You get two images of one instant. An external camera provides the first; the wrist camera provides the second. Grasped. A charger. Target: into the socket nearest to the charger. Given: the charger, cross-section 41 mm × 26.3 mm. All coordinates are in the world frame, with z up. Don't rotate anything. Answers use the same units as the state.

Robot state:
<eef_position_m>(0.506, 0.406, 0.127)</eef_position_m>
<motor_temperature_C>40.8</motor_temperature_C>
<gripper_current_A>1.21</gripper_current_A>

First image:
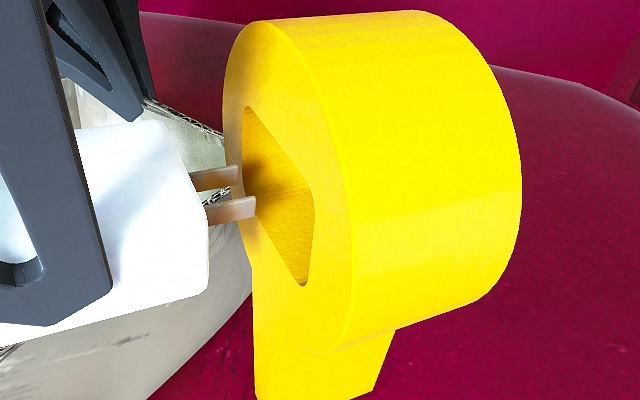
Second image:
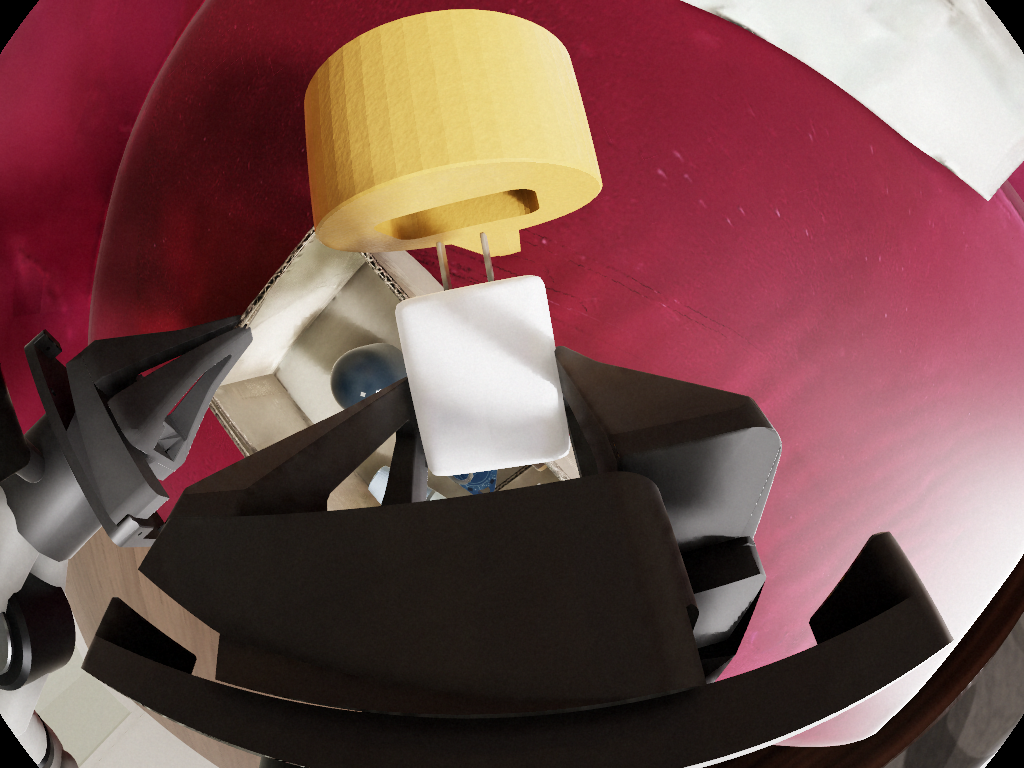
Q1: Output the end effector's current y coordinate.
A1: 0.406 m
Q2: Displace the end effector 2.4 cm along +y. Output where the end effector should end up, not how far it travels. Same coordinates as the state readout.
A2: (0.506, 0.430, 0.127)
